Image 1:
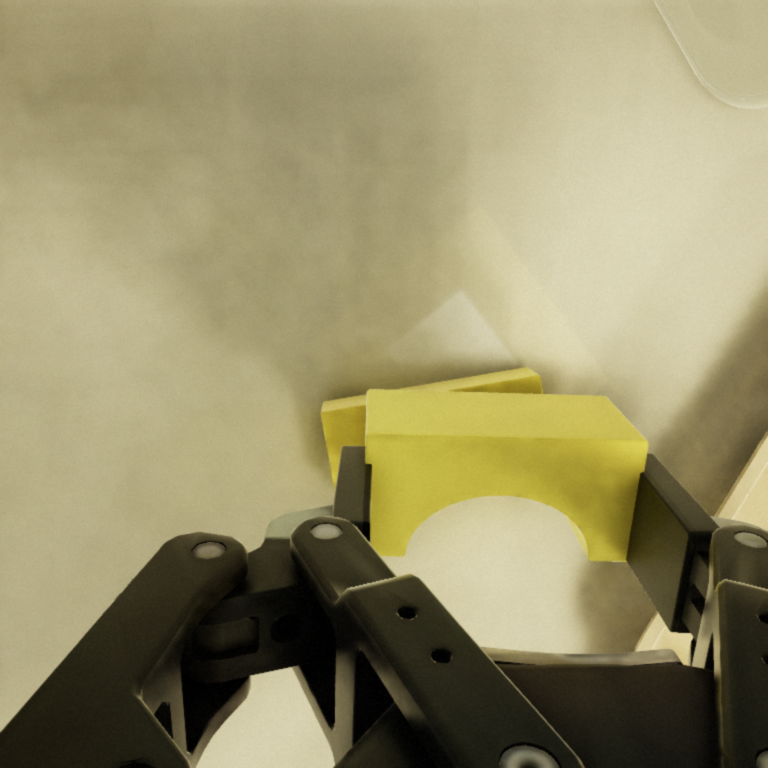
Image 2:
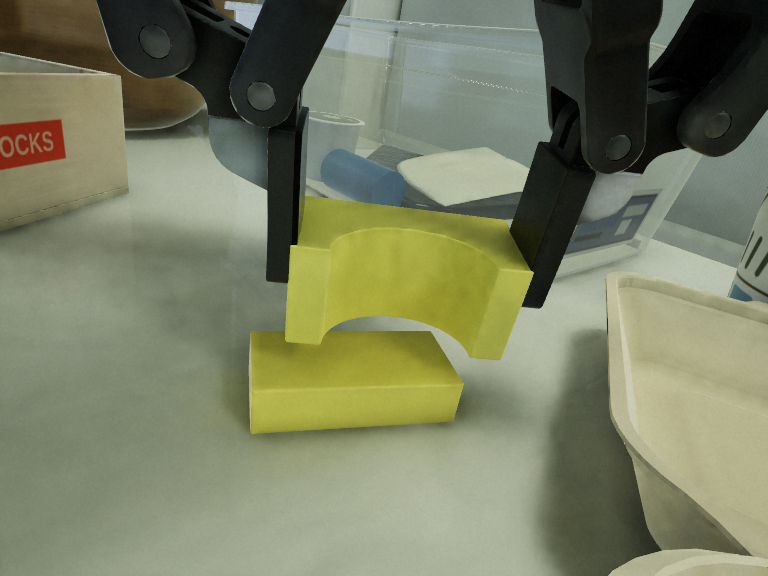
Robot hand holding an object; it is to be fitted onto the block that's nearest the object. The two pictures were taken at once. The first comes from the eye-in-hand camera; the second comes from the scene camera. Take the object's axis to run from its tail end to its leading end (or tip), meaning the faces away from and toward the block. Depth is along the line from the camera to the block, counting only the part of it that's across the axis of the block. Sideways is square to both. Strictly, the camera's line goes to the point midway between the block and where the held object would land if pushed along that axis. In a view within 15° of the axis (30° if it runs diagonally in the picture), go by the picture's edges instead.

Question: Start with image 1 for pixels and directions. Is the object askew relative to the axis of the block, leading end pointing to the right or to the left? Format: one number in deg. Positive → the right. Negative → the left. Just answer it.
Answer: +5
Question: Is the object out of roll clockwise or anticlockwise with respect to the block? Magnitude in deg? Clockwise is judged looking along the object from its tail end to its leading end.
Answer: clockwise, 11°
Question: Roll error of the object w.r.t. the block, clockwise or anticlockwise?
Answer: clockwise
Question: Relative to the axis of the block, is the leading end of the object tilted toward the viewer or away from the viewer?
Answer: toward
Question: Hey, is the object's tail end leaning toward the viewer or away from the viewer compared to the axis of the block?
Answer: away
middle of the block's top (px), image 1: x=439, y=446
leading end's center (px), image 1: x=482, y=446
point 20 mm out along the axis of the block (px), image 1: x=448, y=468
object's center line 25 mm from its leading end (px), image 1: x=499, y=491
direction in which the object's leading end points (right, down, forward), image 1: [-0.02, -0.31, 0.95]
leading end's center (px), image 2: x=392, y=319
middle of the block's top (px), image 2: x=355, y=356
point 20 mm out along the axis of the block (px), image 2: x=364, y=296
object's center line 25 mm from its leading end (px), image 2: x=407, y=245
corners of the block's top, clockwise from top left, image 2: x=249, y=329, x=431, y=329, x=466, y=384, x=251, y=391
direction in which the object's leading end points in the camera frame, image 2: [-0.15, 0.82, 0.55]
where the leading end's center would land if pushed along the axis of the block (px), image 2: x=386, y=352
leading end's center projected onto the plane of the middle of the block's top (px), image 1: x=475, y=434
